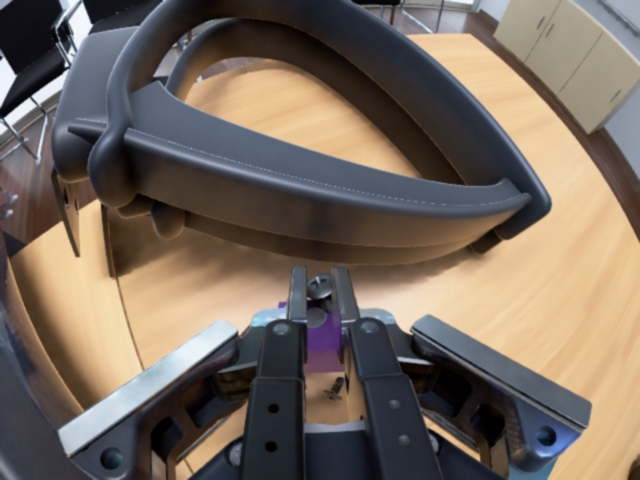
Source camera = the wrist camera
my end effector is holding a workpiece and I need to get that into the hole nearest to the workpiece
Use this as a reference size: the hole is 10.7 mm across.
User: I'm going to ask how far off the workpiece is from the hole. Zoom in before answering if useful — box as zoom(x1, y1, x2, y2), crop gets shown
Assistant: zoom(280, 240, 380, 340)
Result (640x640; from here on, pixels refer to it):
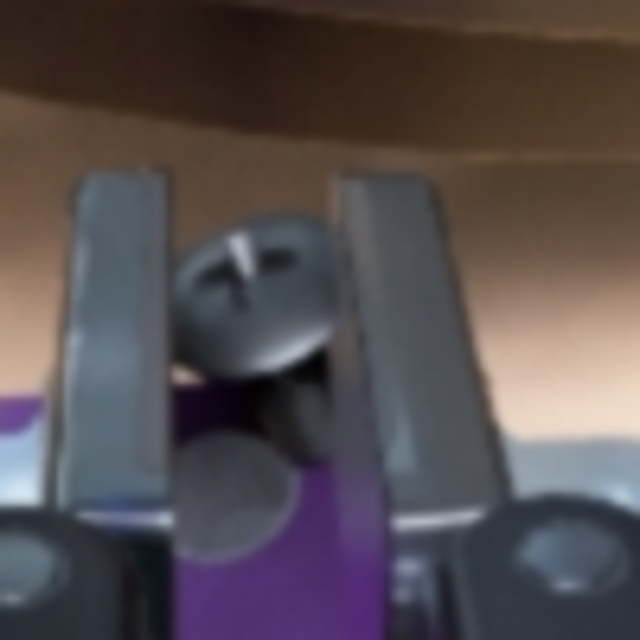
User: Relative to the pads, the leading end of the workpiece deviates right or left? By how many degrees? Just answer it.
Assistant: right, 17°
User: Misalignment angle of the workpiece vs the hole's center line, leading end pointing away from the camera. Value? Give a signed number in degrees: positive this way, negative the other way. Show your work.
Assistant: If it were straight, the workpiece would be seen about 36° from end-on
It's seen about 42° from end-on
Its tail end leans 42 - 36 = 6° farther from the camera, so its leading end points closer to the camera
Final answer: -6
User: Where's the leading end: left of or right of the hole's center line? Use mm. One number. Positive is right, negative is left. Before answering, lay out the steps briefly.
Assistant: Leading end at [316, 440], hole at [221, 493]
Gap along the axis ≈ 2.1 mm
Pushed straight in, it lands at [321, 455]
Its miss has a component of 107.5 px right
Scale that way ≈ 13.55 px/mm
Offset = 107.5 / 13.55 = 7.9 mm
Final answer: 7.9
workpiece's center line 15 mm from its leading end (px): [259, 302]
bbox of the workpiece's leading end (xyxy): [275, 408, 356, 473]
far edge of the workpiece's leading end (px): [303, 412]
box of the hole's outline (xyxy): [150, 433, 292, 555]
